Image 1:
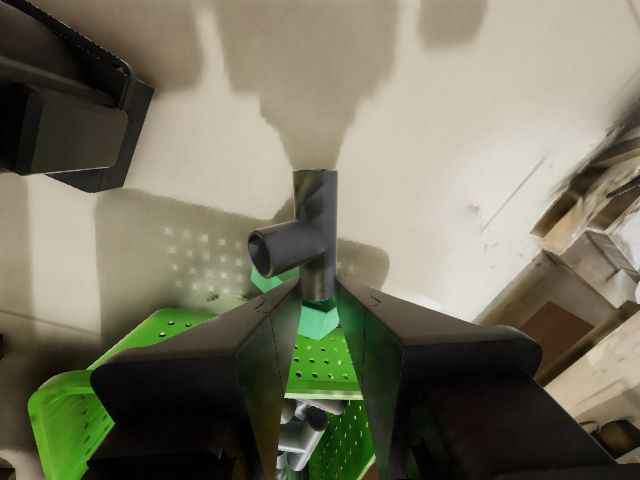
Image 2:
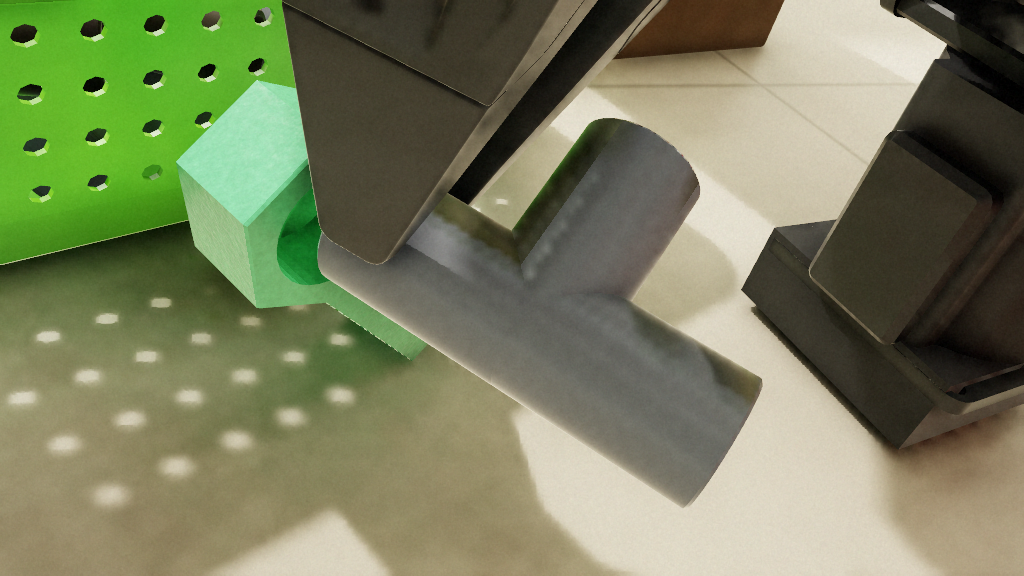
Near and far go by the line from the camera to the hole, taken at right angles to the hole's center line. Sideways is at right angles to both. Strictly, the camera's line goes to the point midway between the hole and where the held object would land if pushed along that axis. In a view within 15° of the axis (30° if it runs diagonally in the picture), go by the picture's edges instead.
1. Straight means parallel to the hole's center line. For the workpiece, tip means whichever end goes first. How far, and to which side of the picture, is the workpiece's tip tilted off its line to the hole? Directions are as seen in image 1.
14° to the right

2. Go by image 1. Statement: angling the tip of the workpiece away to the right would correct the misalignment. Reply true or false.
false

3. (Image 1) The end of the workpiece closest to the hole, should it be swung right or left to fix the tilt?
It should be swung left.

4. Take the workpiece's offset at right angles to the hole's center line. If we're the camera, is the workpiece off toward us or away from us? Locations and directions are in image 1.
toward us
